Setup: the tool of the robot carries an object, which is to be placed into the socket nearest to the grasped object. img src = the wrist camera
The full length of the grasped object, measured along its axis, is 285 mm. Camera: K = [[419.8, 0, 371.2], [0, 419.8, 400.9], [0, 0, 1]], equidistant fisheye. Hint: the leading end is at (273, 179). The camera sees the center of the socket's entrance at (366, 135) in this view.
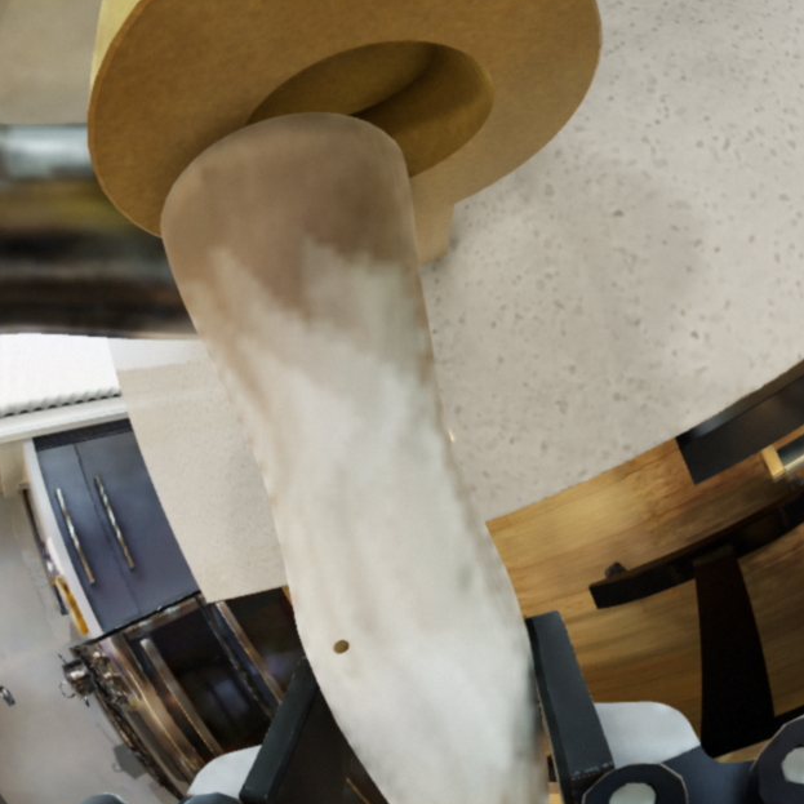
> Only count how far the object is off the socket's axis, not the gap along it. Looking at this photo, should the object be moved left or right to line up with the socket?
It should be moved right.
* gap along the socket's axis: 2 mm

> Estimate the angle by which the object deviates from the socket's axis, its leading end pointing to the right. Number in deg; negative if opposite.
0

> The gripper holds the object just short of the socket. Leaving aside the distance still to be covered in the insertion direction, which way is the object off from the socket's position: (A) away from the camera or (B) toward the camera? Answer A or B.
A
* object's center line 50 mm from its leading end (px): (352, 435)

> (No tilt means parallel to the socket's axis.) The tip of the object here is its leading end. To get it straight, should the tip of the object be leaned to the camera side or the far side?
Lean it 2° to the far side.

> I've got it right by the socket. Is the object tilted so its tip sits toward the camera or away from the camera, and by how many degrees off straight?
Tip toward the camera, 2°
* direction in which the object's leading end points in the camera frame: [-0.30, -0.95, 0.00]
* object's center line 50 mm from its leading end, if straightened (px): (348, 437)
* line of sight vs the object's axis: 57°
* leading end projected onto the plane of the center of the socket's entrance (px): (271, 171)
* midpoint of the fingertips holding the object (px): (436, 665)
